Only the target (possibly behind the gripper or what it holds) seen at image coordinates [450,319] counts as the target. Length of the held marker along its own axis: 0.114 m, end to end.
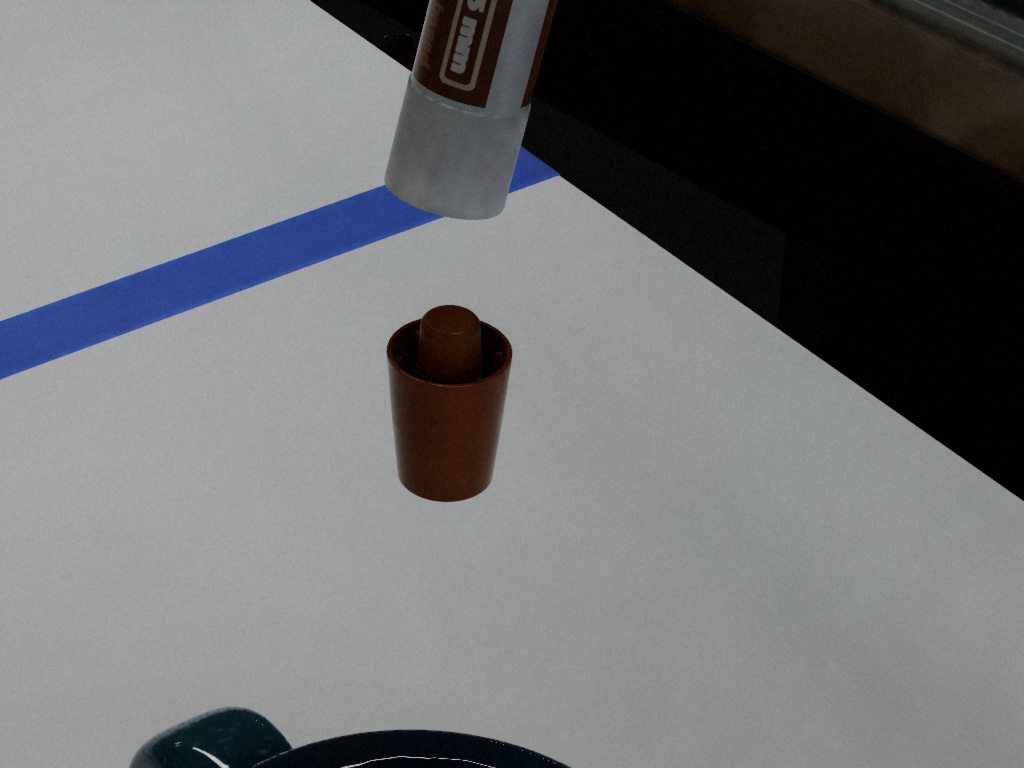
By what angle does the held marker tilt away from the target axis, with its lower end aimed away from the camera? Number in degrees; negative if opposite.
-10
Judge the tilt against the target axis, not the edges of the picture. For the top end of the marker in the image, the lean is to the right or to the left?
right
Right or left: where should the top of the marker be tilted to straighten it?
left
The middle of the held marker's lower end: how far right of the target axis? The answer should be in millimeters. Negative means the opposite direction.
-2
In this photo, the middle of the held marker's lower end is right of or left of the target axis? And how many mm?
2 mm left
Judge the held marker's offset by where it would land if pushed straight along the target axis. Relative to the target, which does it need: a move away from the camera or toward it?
toward
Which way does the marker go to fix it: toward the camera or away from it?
Toward the camera, 3 mm.
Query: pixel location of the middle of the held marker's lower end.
(443, 193)
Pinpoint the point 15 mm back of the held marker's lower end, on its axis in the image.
(468, 98)
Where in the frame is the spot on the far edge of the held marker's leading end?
(442, 170)
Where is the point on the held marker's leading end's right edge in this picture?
(503, 207)
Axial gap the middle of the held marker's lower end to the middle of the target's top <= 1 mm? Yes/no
no
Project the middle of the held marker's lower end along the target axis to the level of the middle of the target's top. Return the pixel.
(440, 308)
